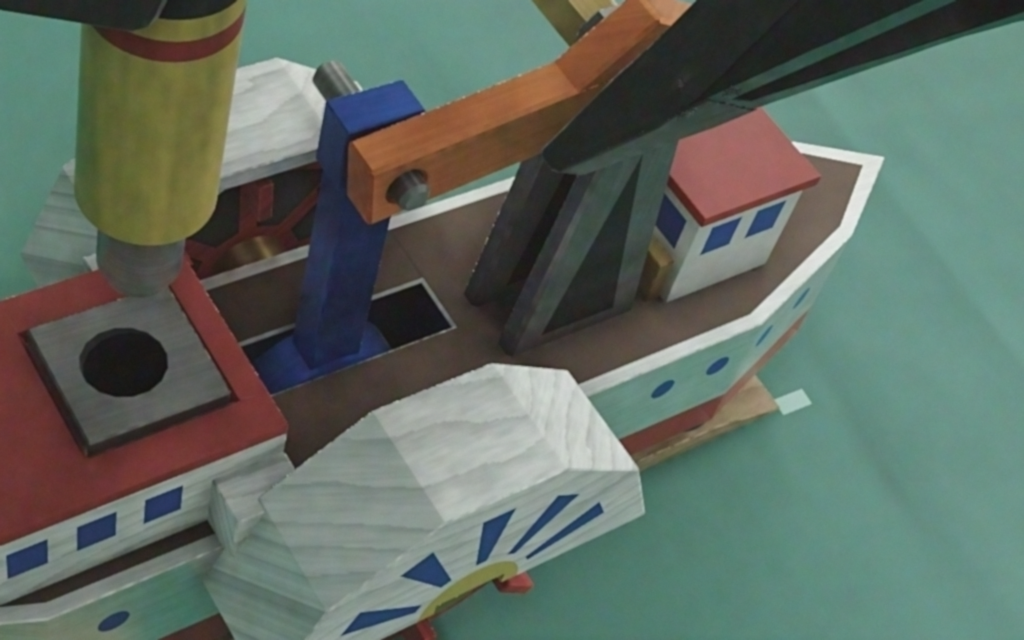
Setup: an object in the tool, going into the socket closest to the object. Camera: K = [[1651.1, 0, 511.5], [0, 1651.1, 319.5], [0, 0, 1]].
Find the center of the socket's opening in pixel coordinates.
(123, 362)
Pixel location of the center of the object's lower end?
(138, 269)
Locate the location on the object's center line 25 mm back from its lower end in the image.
(147, 174)
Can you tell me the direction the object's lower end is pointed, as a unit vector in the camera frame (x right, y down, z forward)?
[-0.24, 0.57, 0.79]
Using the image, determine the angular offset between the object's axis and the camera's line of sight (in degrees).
36
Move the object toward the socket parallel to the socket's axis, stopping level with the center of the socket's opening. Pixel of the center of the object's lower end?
(135, 323)
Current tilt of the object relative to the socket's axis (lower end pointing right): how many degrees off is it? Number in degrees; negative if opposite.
-2
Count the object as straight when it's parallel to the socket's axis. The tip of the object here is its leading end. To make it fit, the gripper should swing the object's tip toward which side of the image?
Right
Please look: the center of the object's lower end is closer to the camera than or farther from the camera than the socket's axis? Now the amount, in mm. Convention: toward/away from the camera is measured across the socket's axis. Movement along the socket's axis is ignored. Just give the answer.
8.4 mm farther
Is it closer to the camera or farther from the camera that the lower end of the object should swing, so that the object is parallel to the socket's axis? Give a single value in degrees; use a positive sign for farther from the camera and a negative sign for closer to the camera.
-2
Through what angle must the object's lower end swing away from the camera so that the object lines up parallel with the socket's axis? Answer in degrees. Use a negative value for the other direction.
-2
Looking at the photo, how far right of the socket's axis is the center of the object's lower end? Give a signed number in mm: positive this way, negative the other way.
1.7
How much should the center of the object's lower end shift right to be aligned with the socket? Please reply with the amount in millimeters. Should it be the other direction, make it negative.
-1.7
